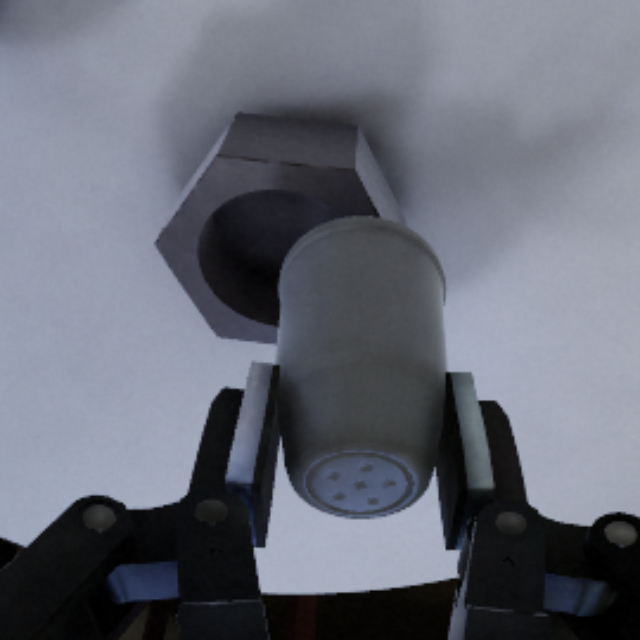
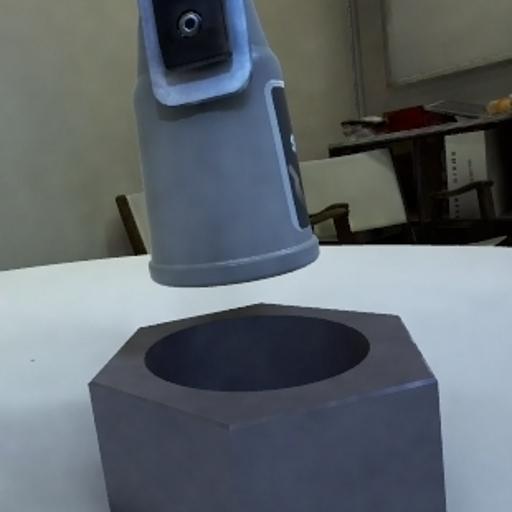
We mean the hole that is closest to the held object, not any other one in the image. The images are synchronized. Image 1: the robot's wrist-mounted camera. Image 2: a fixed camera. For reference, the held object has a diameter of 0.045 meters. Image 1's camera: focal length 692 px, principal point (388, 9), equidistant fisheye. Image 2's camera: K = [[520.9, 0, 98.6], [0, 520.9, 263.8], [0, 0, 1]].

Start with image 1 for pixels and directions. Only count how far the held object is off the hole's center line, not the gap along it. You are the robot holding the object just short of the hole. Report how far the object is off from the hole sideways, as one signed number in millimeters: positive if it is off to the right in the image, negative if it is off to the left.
+24.0 mm
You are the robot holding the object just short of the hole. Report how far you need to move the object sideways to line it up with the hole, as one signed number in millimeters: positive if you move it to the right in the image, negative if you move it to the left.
-24.0 mm
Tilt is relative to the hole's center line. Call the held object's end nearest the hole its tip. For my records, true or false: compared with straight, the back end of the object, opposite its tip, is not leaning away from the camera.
True
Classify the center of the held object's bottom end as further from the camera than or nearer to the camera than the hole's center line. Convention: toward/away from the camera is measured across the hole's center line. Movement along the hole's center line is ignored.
nearer
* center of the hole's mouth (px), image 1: (279, 262)
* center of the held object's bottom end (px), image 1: (362, 284)
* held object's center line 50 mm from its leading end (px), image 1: (360, 411)
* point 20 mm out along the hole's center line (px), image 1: (271, 303)
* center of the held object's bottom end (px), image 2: (232, 267)
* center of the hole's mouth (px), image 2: (250, 346)
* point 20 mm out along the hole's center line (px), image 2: (239, 262)
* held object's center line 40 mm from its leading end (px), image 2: (209, 120)
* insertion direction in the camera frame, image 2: [0.16, 0.98, 0.15]
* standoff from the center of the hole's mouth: 14.1 mm
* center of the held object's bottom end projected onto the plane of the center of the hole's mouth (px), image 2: (238, 317)
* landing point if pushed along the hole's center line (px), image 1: (363, 256)
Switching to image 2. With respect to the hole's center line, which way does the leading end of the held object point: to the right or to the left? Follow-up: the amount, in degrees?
right, 2°
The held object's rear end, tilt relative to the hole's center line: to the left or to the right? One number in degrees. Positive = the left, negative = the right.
+2
